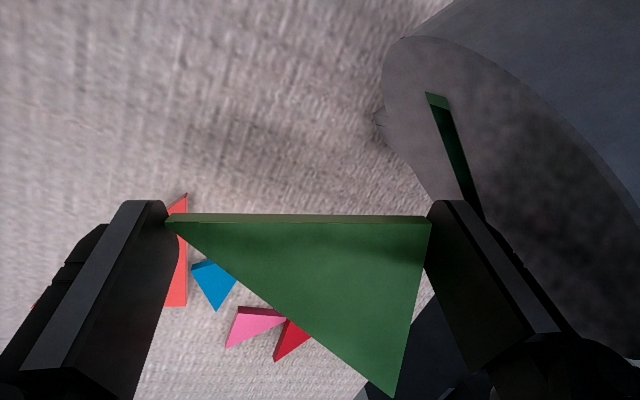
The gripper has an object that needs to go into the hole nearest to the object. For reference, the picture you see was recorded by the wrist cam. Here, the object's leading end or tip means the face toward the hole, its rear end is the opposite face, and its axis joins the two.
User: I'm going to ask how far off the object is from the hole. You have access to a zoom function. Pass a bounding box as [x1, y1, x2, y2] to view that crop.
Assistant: [190, 10, 580, 400]
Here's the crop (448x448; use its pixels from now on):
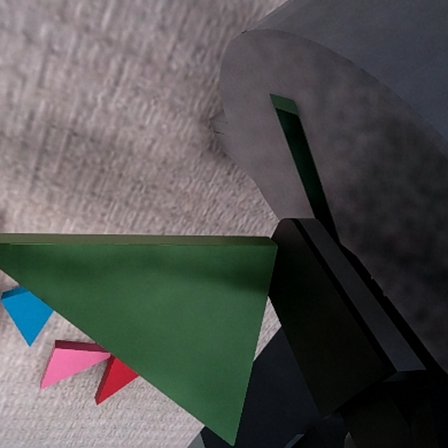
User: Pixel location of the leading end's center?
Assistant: [273, 241]
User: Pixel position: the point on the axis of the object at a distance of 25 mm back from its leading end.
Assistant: [198, 300]
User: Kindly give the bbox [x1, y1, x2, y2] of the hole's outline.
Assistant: [275, 107, 354, 289]
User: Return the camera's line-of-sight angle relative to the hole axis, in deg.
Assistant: 72.2
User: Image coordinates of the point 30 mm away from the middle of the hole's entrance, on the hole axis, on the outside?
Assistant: [218, 274]
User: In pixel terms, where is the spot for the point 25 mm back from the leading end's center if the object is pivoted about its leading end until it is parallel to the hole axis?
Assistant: [191, 292]
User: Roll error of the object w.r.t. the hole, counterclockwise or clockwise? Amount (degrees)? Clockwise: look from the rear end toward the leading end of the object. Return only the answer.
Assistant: 9.9° counterclockwise
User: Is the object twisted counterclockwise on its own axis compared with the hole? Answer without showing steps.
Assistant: yes
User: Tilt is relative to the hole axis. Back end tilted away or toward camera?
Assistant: away
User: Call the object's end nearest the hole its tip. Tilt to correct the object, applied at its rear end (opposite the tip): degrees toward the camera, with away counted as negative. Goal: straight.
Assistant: 4.0°
